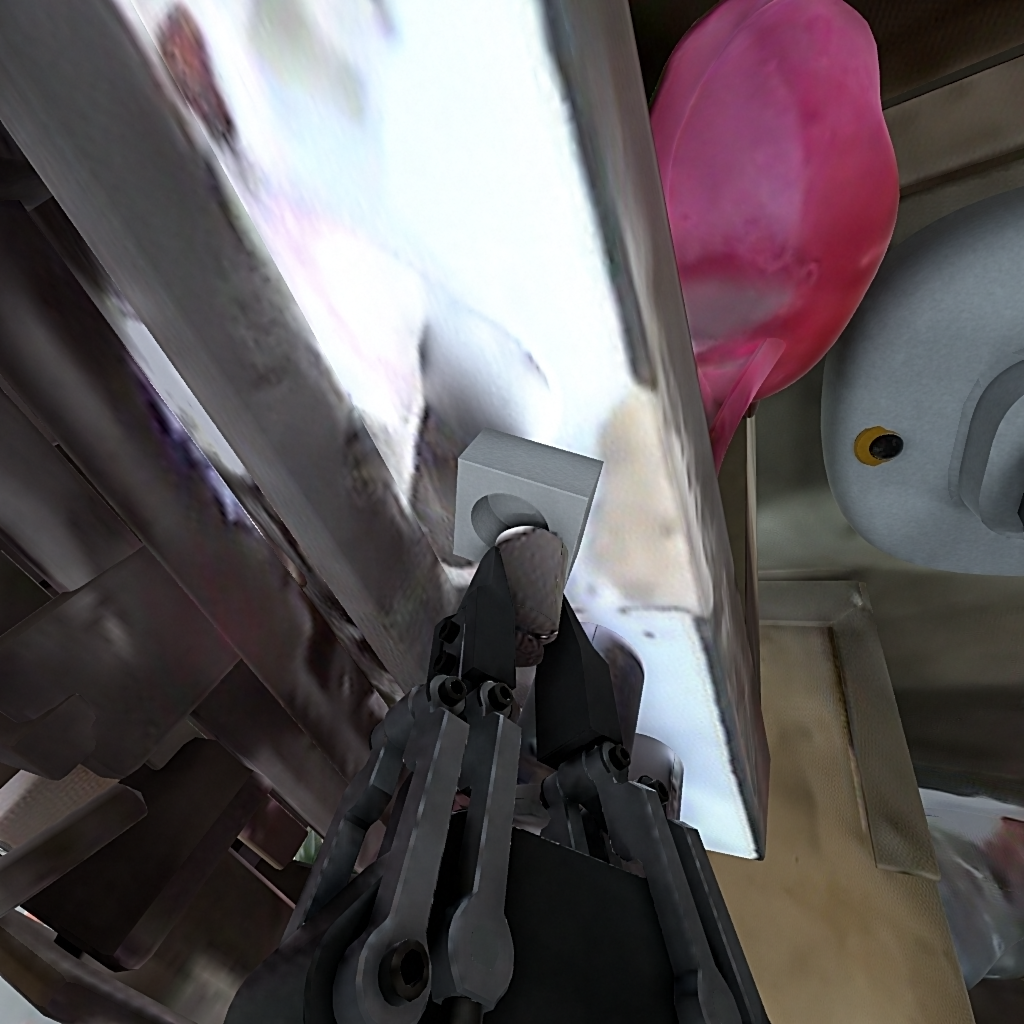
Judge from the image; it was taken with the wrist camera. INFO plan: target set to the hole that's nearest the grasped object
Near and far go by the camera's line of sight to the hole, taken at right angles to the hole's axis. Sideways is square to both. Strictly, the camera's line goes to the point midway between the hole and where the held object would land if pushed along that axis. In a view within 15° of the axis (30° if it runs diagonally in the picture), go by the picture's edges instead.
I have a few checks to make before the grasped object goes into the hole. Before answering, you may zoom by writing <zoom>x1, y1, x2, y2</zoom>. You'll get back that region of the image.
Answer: <zoom>410, 400, 680, 670</zoom>
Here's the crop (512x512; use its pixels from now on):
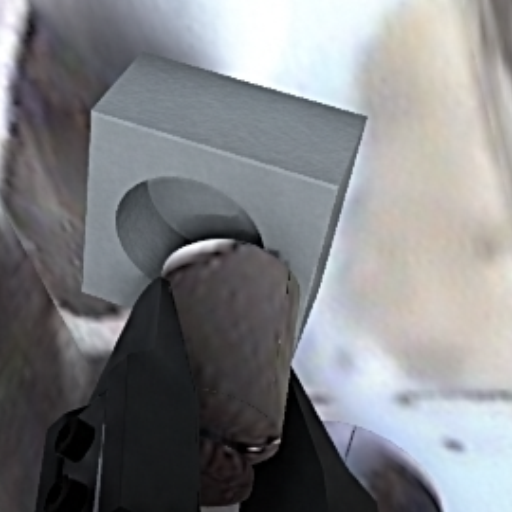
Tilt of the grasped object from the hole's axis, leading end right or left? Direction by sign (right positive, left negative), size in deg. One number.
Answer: -12
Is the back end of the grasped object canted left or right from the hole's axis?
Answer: right
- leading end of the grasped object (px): [232, 275]
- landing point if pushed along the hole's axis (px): [240, 260]
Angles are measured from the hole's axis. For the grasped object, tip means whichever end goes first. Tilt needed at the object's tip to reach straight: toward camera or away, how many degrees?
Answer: Away, 7°
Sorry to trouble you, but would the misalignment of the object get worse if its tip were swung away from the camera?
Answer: No
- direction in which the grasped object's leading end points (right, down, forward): [0.19, -0.72, 0.66]
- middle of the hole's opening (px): [188, 240]
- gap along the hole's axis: 4.7 mm
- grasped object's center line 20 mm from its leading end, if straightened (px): [197, 346]
